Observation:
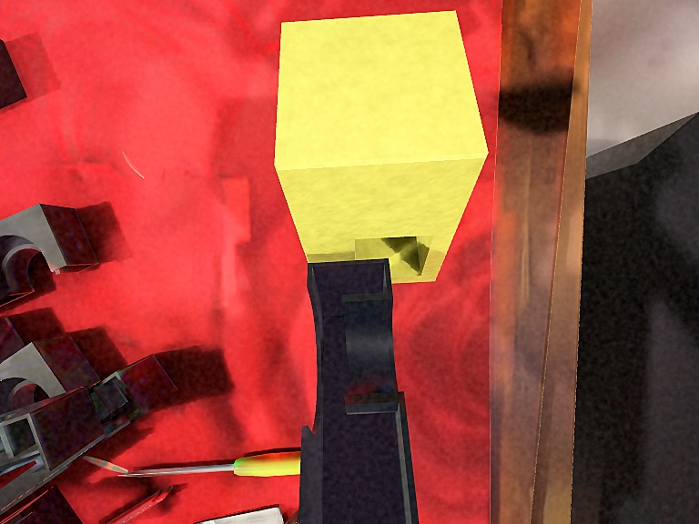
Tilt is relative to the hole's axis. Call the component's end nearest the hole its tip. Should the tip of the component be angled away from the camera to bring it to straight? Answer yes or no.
no

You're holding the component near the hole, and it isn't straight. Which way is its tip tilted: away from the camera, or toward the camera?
away

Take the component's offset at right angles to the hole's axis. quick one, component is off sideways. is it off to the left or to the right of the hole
to the left

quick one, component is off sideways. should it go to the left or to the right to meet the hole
to the right

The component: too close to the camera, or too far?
Too close

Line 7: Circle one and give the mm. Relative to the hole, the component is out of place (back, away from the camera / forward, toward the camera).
Forward, toward the camera, 6 mm
